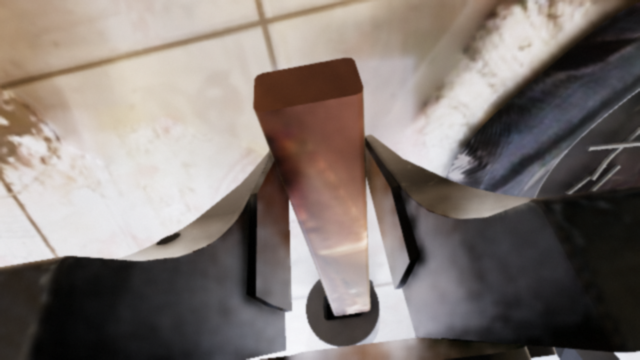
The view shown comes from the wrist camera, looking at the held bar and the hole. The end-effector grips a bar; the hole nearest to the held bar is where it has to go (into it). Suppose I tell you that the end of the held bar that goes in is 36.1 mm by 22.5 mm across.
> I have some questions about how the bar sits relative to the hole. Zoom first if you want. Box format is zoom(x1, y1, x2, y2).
zoom(290, 230, 410, 350)
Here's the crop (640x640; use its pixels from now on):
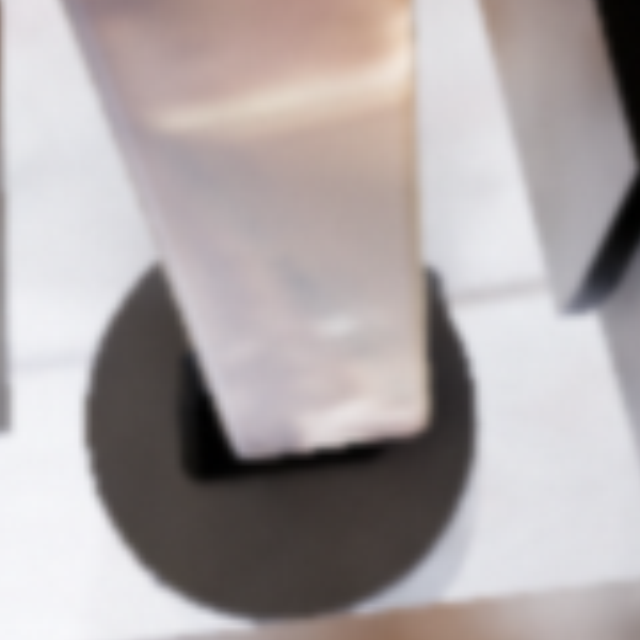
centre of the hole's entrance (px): (277, 404)
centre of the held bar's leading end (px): (322, 382)
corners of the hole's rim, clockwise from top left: (172, 353), (367, 328), (387, 458), (183, 484)
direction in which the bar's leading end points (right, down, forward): [0.14, 0.60, 0.79]
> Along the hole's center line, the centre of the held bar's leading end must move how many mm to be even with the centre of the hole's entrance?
Can't tell exactly at this size: probably 0 to 9 mm. A closer look would help.
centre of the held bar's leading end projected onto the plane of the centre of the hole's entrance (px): (322, 384)
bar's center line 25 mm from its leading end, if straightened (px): (309, 337)
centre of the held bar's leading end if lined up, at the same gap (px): (276, 403)
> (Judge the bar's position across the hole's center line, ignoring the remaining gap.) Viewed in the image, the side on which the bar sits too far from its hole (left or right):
Right
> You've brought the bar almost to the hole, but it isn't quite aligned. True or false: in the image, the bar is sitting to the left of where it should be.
False
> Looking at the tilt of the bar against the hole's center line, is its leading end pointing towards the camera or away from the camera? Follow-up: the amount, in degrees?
1 deg away
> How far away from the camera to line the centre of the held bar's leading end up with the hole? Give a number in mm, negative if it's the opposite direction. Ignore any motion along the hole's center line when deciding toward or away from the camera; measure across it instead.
-0.9
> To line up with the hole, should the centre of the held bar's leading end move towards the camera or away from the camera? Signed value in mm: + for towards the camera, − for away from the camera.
0.9
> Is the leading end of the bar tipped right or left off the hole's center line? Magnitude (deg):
1 deg left
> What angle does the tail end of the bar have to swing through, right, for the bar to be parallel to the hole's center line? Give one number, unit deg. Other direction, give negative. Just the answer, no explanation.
-1
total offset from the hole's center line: 9.1 mm
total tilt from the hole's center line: 2 deg
